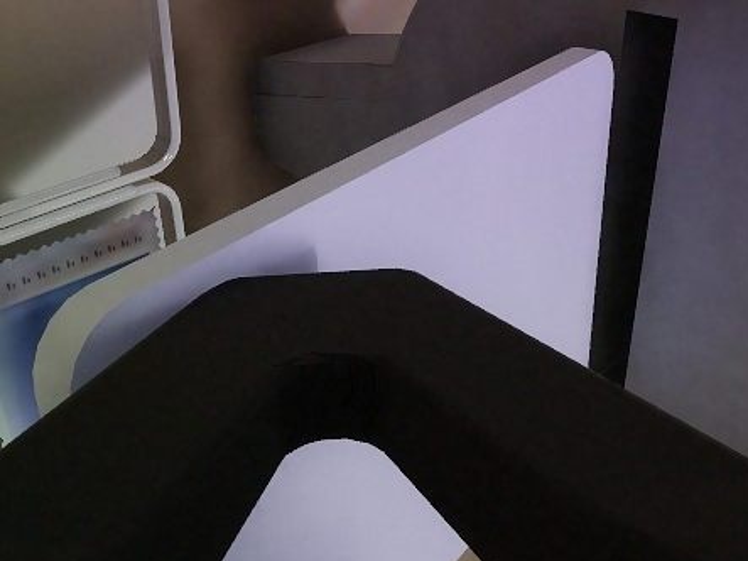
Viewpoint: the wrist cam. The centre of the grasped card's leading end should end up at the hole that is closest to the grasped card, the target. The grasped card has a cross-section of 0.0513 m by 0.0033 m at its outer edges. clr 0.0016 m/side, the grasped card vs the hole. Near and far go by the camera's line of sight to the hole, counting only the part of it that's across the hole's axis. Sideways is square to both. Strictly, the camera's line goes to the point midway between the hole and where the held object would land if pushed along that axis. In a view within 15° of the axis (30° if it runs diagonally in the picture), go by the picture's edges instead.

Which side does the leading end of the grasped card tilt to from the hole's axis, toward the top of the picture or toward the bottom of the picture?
up
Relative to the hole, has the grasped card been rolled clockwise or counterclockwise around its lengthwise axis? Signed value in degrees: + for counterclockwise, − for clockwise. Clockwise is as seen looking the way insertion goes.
2
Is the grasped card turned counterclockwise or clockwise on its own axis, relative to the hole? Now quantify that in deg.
counterclockwise, 2°
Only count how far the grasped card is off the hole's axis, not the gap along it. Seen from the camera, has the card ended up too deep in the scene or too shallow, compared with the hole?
Too deep
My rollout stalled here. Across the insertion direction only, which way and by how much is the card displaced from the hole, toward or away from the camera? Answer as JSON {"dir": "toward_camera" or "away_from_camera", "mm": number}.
{"dir": "away_from_camera", "mm": 2.1}
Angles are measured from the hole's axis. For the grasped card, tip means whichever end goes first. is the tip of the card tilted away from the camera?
yes
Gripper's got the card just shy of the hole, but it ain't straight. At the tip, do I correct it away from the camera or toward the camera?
Toward
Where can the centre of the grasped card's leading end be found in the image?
(586, 245)
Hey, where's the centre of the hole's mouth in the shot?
(623, 231)
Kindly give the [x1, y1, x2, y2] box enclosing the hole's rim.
[581, 9, 678, 411]
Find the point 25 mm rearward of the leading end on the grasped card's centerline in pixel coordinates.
(487, 330)
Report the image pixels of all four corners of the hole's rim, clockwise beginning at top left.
(626, 9), (678, 19), (620, 411), (581, 393)
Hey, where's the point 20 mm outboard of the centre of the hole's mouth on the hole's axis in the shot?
(535, 288)
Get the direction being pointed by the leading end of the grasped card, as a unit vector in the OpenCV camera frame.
[0.55, -0.43, 0.72]
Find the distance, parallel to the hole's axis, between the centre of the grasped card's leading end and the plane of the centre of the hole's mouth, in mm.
5.2 mm
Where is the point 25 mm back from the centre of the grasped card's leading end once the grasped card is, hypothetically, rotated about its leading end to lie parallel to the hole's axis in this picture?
(465, 322)
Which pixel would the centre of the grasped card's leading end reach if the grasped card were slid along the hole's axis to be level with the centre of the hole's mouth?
(607, 231)
